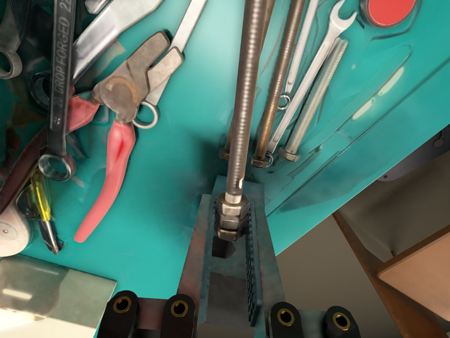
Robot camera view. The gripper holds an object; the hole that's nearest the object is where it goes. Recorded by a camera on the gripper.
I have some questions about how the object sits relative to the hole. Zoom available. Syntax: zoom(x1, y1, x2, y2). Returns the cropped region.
zoom(120, 60, 340, 280)
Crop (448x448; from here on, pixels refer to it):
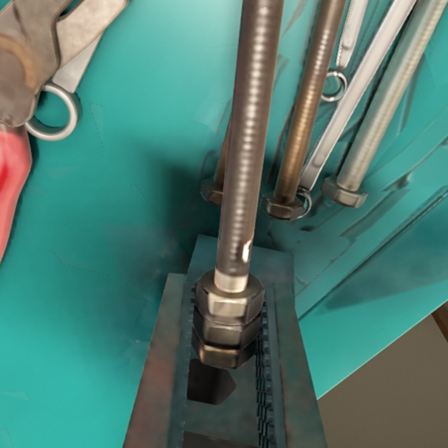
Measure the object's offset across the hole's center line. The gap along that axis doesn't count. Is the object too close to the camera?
Yes.
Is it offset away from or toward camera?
Toward
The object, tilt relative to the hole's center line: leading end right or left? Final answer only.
Right
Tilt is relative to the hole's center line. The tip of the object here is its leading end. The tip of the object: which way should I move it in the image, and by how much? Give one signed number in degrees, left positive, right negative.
6°
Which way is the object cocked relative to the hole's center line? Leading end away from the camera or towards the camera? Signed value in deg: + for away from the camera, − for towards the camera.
-3
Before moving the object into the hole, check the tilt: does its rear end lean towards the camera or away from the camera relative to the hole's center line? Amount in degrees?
3 deg away
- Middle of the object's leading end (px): (222, 349)
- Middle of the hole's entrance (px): (205, 380)
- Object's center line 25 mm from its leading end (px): (231, 276)
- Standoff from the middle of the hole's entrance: 24.3 mm
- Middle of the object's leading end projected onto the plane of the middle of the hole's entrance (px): (208, 407)
